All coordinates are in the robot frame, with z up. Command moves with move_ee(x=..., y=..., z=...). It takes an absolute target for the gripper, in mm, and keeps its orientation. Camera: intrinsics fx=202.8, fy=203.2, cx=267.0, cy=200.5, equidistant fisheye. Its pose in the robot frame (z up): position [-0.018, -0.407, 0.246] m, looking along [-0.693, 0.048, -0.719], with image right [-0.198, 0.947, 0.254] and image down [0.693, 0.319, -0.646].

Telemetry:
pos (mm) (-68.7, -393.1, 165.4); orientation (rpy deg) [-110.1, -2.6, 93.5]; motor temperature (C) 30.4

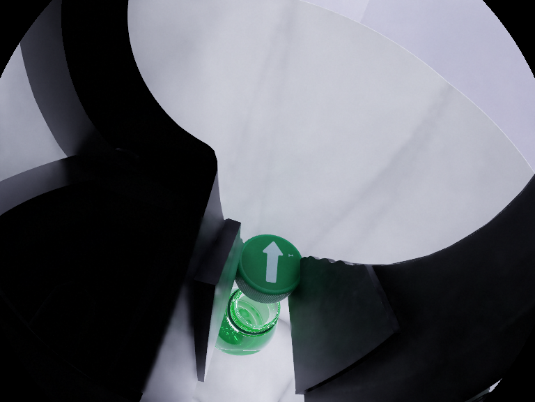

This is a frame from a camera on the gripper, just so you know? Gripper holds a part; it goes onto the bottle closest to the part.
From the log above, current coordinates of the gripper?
(-68.7, -393.1, 165.4)
